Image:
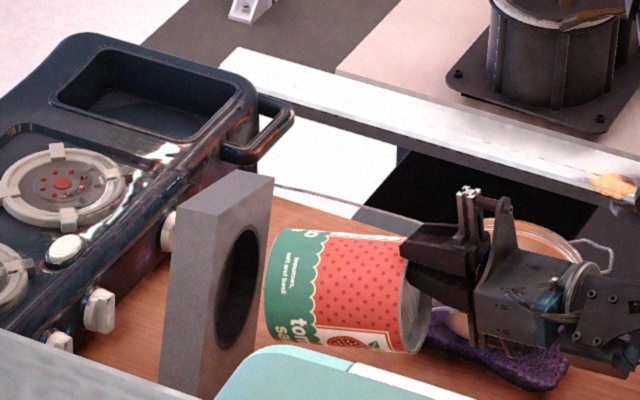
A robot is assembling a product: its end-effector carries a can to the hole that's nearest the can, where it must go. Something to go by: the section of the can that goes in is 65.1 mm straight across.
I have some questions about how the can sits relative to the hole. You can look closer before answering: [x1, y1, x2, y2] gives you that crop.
[200, 100, 500, 400]
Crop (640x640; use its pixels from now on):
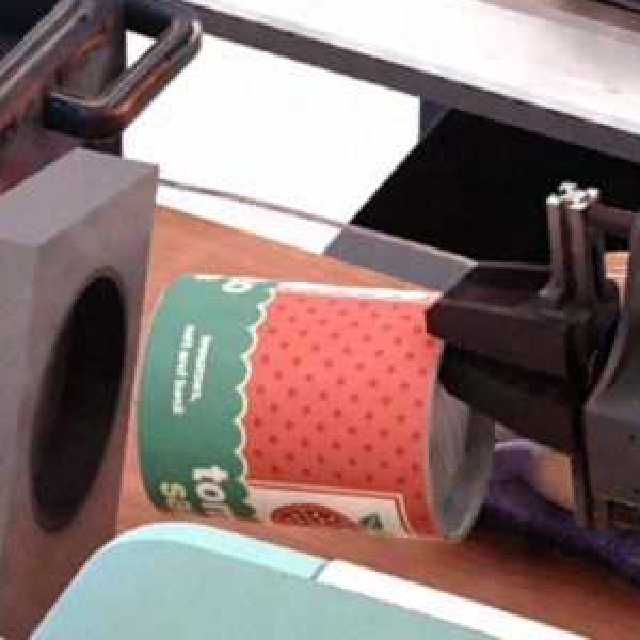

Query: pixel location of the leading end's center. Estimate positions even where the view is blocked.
(174, 393)

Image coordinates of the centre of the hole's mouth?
(80, 399)

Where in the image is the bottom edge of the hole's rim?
(52, 522)

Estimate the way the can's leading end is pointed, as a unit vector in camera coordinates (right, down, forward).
[-0.95, -0.07, 0.31]

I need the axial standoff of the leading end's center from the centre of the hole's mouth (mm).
26.1

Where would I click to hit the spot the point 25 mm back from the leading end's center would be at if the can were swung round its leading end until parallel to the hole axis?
(262, 413)

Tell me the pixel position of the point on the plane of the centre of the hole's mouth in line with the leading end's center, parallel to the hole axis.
(84, 373)

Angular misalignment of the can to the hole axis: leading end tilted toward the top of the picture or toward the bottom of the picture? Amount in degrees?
7° down

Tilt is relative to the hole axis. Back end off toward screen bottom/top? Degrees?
Toward screen top, 7°

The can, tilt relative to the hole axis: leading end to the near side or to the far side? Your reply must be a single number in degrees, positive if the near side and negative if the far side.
-3

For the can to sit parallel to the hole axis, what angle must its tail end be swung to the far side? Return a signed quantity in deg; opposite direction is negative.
3
